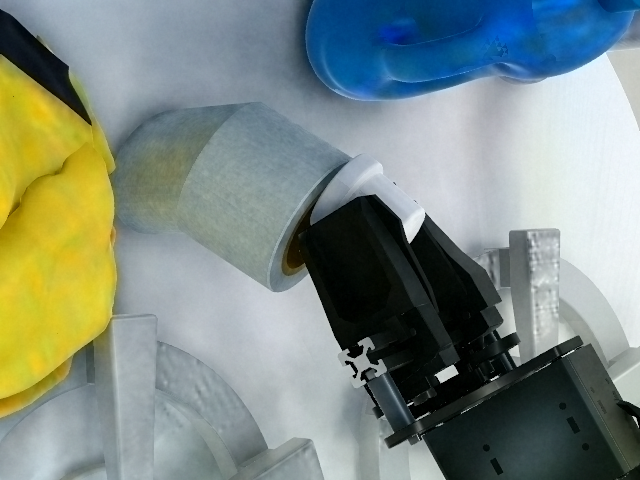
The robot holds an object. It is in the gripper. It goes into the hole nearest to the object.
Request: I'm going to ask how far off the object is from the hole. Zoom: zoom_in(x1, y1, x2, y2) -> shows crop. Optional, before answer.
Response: zoom_in(190, 50, 470, 330)
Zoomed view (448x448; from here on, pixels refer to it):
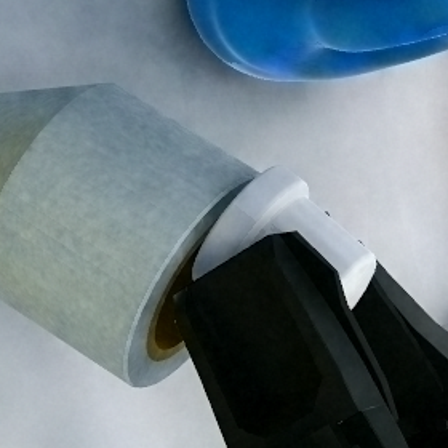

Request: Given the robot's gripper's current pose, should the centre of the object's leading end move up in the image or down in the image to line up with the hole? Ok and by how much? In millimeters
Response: down, 12.3 mm

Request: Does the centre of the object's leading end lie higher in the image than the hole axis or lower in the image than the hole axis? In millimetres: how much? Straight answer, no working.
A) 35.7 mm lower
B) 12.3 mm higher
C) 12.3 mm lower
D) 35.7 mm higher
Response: B

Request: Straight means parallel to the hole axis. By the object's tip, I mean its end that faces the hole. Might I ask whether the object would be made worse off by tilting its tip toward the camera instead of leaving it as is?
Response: Yes

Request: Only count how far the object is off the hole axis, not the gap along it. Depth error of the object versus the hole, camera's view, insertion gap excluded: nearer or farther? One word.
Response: nearer

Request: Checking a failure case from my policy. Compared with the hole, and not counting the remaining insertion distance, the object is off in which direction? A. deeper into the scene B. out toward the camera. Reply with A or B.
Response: B
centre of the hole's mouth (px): [201, 283]
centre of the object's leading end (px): [237, 222]
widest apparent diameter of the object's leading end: 147 px
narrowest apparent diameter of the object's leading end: 37 px
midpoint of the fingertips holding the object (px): [253, 245]
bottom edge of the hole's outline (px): [160, 349]
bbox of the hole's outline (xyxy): [154, 216, 247, 349]
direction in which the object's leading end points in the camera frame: [-0.76, -0.60, 0.25]
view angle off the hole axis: 72 degrees
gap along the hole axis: 1.9 mm
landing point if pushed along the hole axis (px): [228, 217]
